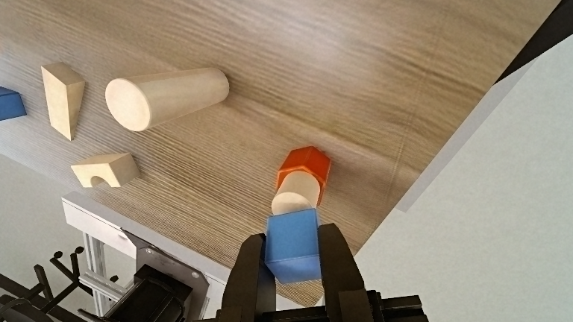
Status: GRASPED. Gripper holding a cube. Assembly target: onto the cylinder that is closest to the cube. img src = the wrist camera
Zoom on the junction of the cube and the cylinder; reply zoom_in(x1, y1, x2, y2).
zoom_in(260, 170, 380, 290)
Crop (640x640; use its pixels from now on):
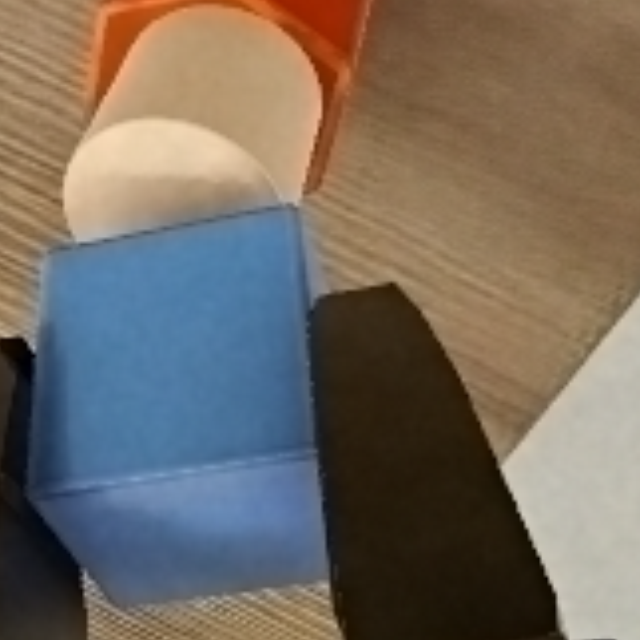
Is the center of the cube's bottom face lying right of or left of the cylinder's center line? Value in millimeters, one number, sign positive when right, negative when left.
6.1
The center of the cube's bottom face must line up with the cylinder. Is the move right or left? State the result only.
Left
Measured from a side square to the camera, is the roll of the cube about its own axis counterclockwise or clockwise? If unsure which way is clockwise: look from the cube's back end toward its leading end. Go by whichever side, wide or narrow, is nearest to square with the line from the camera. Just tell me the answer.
Counterclockwise
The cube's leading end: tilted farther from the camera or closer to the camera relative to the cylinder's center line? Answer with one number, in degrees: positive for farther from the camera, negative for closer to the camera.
-10
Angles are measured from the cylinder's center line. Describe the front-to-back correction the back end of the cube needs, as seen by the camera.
Leaning toward the camera
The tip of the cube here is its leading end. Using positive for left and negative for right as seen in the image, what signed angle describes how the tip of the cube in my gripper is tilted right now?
18°
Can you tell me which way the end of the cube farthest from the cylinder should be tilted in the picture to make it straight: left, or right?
Left
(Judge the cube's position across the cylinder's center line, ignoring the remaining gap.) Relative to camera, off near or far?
Far
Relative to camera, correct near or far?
Near
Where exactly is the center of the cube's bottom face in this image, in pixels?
[199, 292]
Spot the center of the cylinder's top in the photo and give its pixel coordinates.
[172, 219]
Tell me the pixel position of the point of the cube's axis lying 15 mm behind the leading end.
[204, 411]
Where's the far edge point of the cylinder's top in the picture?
[142, 301]
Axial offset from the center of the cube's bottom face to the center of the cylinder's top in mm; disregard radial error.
8.2 mm
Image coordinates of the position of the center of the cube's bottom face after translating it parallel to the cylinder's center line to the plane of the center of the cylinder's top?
[214, 248]
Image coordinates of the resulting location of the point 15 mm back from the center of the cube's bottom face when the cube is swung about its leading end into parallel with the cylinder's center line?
[167, 386]
